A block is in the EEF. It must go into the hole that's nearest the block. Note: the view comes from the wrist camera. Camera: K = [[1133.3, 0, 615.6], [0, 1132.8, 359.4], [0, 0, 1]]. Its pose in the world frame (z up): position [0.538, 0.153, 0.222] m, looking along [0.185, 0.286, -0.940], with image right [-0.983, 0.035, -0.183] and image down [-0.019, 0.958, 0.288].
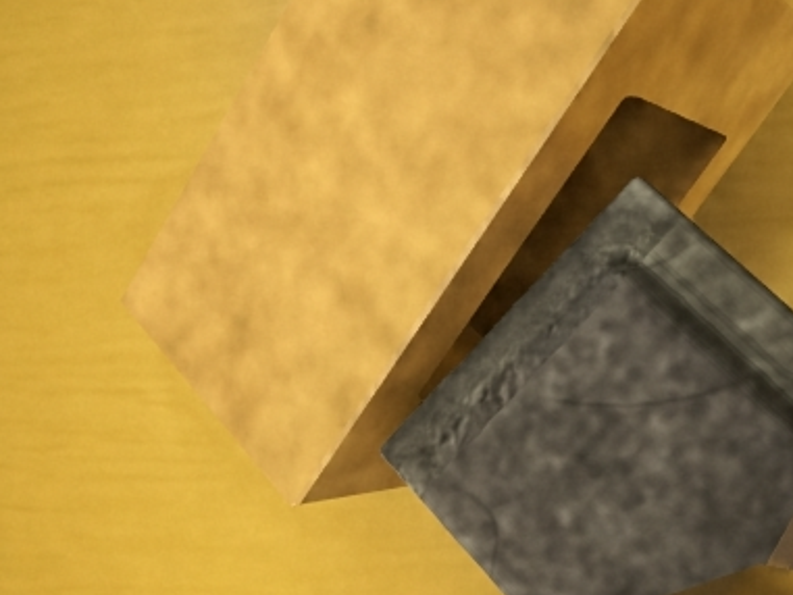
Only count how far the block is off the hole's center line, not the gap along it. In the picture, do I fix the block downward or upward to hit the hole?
Fix it upward in the picture.
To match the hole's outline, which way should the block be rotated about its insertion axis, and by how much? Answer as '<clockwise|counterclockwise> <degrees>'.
counterclockwise 16.8
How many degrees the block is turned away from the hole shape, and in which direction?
16.8° clockwise
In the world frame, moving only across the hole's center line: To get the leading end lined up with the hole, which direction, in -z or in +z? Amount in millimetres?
6 mm -z
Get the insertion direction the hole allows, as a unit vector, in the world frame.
[0.74, -0.55, -0.39]
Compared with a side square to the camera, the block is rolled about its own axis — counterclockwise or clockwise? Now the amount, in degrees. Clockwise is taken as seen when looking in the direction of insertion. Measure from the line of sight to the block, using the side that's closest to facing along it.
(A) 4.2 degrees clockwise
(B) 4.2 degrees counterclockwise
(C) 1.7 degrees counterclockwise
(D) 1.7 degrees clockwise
B
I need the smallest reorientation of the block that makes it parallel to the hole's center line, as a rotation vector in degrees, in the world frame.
[0, 0, 0]
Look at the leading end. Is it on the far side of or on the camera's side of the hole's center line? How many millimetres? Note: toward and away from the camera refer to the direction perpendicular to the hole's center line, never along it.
3 mm to the camera's side
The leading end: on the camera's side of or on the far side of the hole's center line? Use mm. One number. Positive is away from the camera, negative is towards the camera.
-3
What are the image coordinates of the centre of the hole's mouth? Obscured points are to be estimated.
(576, 264)
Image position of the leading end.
(542, 337)
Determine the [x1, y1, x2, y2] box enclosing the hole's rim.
[411, 91, 728, 404]
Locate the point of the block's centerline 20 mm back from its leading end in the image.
(638, 433)
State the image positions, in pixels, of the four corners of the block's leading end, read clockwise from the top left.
(635, 167), (687, 242), (465, 477), (369, 449)
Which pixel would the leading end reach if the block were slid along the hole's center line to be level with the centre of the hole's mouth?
(518, 313)
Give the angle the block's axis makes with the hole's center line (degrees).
0.6
